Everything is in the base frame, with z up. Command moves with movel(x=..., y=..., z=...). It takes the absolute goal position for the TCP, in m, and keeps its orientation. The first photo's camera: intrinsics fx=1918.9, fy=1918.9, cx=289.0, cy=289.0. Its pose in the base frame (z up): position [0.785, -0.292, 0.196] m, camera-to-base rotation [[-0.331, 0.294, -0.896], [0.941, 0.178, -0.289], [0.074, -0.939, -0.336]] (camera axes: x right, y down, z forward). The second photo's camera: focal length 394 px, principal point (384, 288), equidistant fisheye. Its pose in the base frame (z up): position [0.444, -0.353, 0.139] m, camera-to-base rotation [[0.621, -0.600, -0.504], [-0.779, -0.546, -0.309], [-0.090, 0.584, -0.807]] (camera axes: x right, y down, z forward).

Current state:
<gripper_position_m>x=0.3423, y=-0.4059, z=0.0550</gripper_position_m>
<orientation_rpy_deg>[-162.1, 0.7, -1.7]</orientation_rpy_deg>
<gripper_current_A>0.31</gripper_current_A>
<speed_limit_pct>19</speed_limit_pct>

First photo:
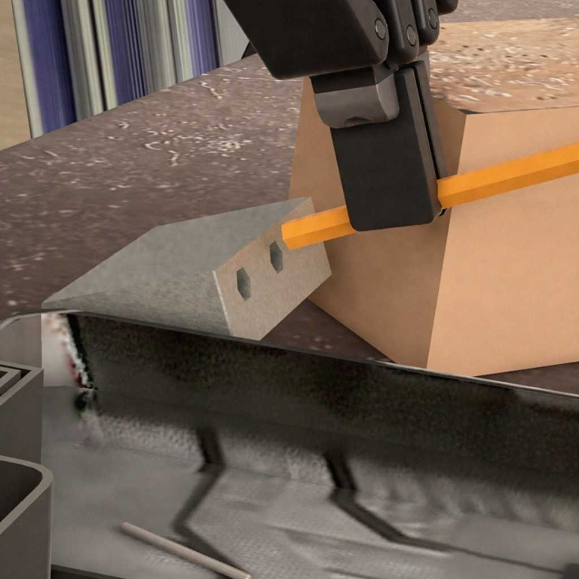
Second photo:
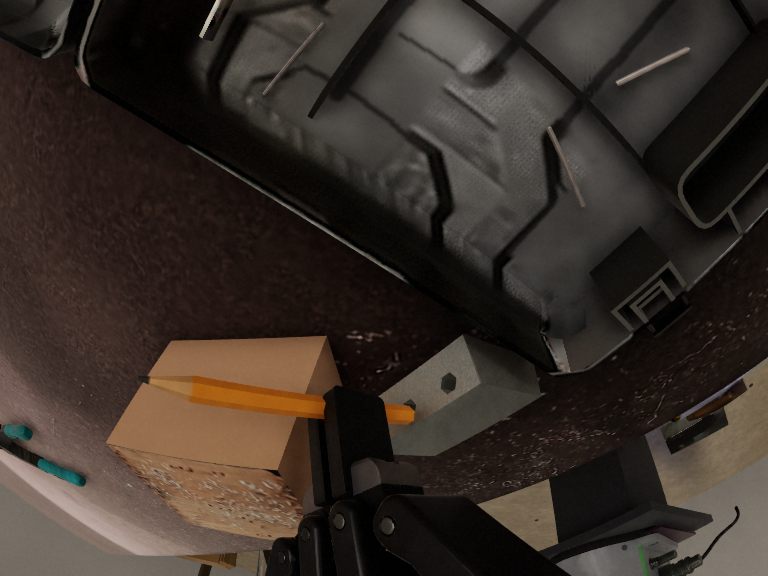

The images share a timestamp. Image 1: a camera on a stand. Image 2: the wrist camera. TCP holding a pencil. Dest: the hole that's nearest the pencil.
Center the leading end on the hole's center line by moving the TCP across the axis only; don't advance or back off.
movel(x=0.3372, y=-0.4037, z=0.0493)
